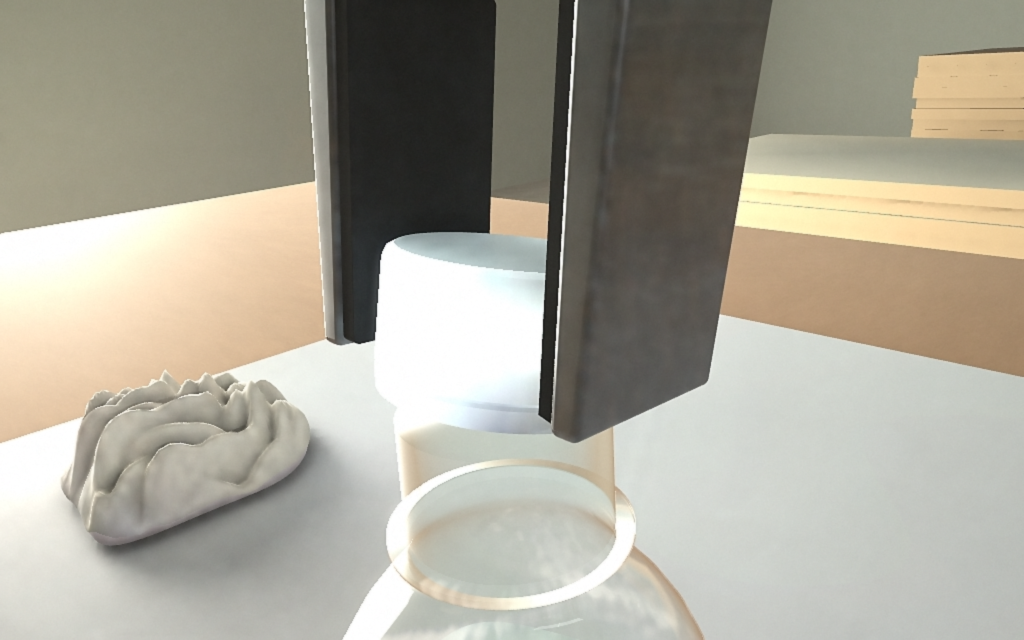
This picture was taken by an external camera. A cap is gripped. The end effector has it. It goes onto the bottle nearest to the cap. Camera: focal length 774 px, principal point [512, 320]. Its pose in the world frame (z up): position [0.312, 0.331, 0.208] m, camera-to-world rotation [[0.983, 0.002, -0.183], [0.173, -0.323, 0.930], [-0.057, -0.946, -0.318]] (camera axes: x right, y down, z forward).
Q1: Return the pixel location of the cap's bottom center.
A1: [501, 386]
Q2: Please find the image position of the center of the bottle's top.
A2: [502, 407]
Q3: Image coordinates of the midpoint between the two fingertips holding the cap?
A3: [506, 355]
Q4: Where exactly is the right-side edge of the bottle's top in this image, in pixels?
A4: [611, 400]
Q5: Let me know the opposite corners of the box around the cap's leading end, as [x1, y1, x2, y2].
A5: [374, 350, 626, 434]
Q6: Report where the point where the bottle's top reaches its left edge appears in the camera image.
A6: [392, 415]
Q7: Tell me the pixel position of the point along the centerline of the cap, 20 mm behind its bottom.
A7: [513, 253]
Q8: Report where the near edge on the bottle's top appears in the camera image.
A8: [506, 461]
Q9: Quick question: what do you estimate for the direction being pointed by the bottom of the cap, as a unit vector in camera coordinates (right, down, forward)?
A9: [-0.09, 0.97, 0.23]
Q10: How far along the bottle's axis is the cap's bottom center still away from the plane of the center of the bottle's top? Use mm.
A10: 3 mm
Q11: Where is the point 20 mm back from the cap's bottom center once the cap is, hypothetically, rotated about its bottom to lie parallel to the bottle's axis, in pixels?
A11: [492, 255]
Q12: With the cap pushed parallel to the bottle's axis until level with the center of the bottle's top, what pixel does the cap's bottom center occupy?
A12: [502, 407]
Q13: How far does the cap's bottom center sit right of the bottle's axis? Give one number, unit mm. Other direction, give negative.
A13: 0
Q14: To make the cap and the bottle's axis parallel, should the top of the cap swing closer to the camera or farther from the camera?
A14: closer
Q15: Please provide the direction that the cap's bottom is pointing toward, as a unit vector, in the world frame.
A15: [-0.13, -0.11, -0.98]
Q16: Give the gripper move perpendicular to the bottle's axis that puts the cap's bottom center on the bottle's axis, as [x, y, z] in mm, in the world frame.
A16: [0.0, -0.2, 0.0]
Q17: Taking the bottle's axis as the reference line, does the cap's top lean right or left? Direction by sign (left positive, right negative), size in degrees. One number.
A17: -9
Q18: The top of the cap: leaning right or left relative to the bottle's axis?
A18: right
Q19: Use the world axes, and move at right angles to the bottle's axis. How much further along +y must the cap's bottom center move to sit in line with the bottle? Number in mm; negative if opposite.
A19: 0
